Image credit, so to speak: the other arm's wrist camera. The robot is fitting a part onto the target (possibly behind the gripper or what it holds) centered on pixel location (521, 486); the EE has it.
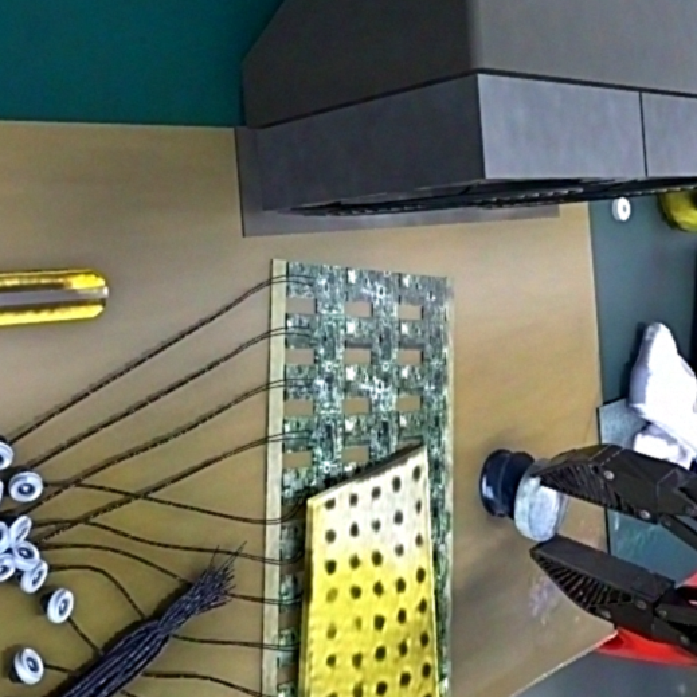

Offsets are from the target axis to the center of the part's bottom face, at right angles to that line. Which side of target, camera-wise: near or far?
Far.
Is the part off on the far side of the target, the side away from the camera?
Yes
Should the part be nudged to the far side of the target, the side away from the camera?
No
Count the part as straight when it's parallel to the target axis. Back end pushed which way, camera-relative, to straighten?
Toward the camera.
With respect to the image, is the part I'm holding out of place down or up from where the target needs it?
down
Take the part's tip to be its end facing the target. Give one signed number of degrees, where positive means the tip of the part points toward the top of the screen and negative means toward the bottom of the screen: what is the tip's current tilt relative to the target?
8.4
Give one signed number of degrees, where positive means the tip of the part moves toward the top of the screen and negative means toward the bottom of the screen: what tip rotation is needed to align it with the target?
-8.4
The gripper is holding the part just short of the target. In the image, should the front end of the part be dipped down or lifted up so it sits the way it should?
down
